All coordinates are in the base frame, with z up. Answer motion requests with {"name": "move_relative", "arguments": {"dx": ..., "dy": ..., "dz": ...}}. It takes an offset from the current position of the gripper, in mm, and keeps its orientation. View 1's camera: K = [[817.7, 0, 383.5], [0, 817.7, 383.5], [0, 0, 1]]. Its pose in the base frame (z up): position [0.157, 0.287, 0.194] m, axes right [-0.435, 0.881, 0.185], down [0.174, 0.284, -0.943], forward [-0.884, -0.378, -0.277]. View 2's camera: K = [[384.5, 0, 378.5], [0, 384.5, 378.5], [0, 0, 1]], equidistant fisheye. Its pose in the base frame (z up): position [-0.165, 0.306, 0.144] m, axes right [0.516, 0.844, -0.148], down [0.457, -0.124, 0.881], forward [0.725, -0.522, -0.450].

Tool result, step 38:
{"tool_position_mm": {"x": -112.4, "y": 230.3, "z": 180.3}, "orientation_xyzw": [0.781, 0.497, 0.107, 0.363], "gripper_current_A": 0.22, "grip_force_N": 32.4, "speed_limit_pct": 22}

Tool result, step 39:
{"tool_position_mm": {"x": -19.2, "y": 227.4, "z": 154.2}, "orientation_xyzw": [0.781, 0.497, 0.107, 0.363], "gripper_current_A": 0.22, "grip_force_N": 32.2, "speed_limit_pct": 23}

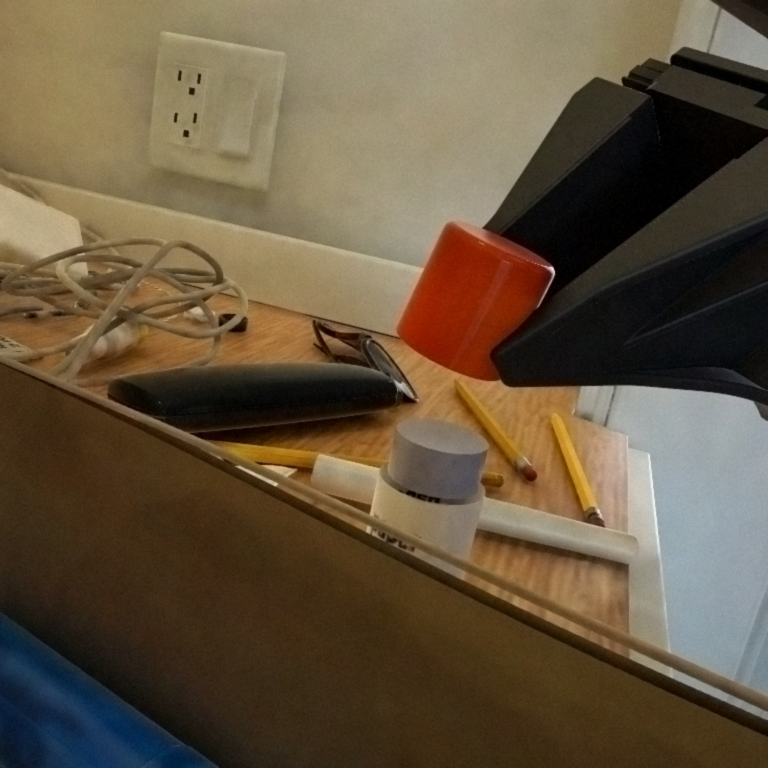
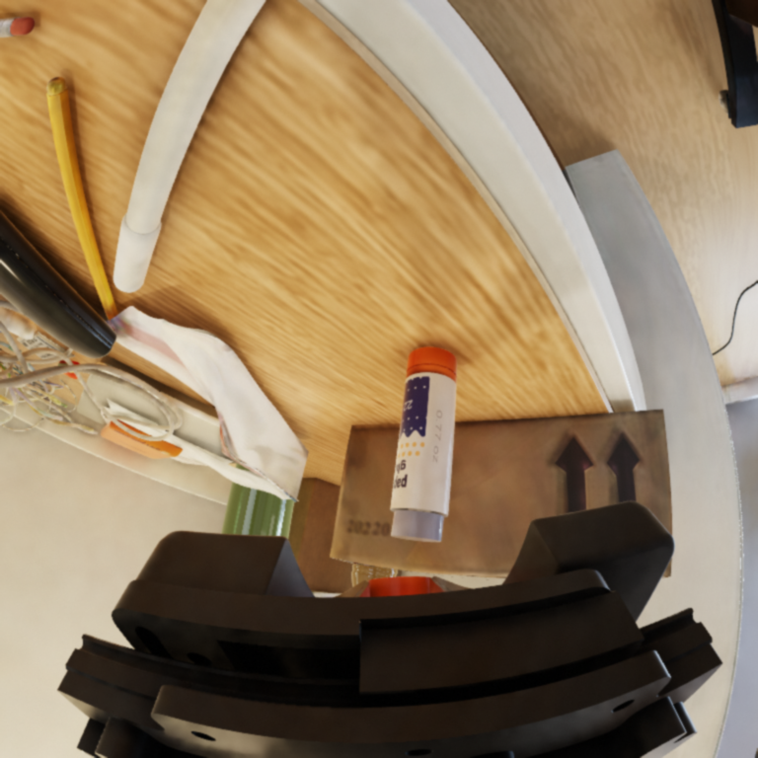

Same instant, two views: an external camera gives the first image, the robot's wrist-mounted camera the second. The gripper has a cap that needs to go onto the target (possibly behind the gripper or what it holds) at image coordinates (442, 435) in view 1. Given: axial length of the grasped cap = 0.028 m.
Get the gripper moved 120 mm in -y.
{"name": "move_relative", "arguments": {"dx": 0.0, "dy": -120.0, "dz": 0.0}}
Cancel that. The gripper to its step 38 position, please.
{"name": "move_relative", "arguments": {"dx": -93.2, "dy": 2.9, "dz": 26.1}}
